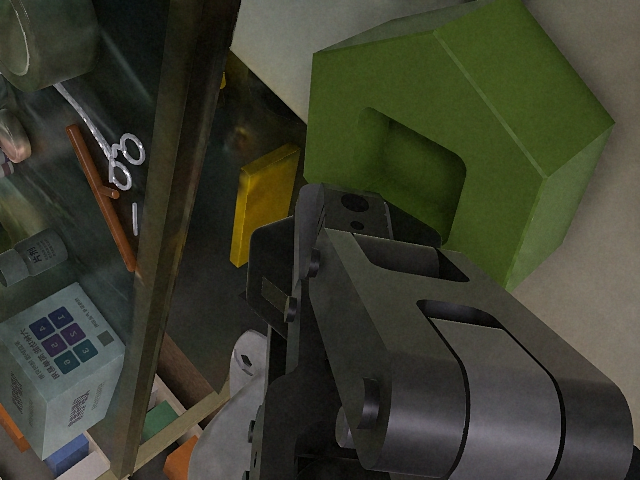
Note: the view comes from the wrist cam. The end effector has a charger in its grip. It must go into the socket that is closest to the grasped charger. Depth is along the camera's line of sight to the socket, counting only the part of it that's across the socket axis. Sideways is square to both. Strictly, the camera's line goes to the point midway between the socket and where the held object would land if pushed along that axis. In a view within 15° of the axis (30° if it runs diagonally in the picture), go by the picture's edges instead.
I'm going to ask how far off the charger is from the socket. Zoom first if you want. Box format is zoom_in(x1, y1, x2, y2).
zoom_in(200, 50, 570, 420)
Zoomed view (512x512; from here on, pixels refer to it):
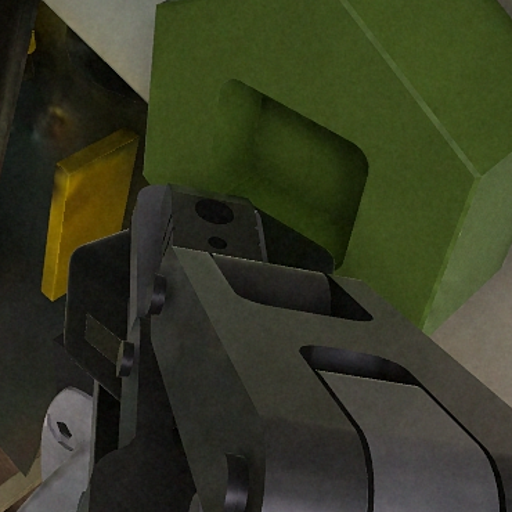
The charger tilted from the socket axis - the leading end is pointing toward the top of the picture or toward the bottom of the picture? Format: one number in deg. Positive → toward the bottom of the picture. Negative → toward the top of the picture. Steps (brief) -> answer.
Leading end at (276, 270)
30 mm back along its center line: (161, 320)
If it were straight, that would be at (170, 348)
The difference has a component of 28.6 px toward the top of the picture
At about 5.71 px/mm, that's 28.6 / 5.71 = 5.0 mm
Its tail end leans asin(5.0 / 30) = 10° that way, so its leading end points toward the bottom of the picture
Answer: 10
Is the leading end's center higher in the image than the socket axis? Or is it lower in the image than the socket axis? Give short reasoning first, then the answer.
Leading end at (276, 270), socket at (281, 176)
Gap along the axis ≈ 6.8 mm
Pushed straight in, it lands at (297, 254)
Its miss has a component of 73.3 px toward the bottom of the picture
Scale that way ≈ 5.14 px/mm
Offset = 73.3 / 5.14 = 14.3 mm
Answer: lower
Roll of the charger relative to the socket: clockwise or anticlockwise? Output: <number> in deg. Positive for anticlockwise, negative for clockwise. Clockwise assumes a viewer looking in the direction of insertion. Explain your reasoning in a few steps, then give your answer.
Across its leading end, its midline runs from (226, 238) to (330, 305)
Matched to the socket, that would run from (227, 232) to (328, 311)
So it's rolled about 6° anticlockwise
Answer: 6
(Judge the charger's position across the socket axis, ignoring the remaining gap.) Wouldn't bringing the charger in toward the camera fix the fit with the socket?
Yes
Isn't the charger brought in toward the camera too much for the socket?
No
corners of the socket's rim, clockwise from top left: (222, 71), (373, 154), (338, 279), (205, 194)
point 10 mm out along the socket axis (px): (248, 198)
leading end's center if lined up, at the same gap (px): (258, 191)
